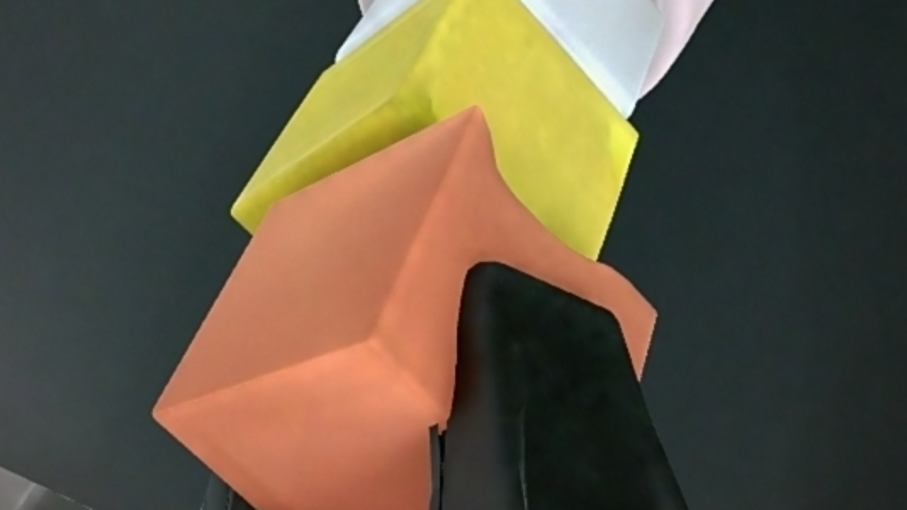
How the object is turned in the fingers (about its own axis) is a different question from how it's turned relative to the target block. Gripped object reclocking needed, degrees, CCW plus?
+5°
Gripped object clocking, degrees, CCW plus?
-5°
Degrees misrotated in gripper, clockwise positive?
+5°
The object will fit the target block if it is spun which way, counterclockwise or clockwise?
counterclockwise
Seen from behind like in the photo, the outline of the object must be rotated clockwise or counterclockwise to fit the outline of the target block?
counterclockwise
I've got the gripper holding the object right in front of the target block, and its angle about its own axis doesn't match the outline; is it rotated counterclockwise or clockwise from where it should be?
It's rotated 5° clockwise from where it should be.
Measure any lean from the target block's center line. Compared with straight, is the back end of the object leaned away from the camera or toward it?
Away from the camera
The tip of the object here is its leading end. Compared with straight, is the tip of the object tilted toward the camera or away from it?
The tip is tilted 2° toward the camera.
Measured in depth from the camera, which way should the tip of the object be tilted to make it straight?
Away from the camera
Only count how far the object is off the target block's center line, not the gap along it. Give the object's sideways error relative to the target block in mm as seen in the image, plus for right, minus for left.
+6.7 mm
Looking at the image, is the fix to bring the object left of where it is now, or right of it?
The fix is to bring it left.
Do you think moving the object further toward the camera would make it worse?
Yes
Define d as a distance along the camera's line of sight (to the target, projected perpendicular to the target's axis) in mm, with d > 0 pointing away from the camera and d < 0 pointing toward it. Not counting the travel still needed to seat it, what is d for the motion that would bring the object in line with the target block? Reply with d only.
6.9
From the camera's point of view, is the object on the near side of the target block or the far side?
The near side.
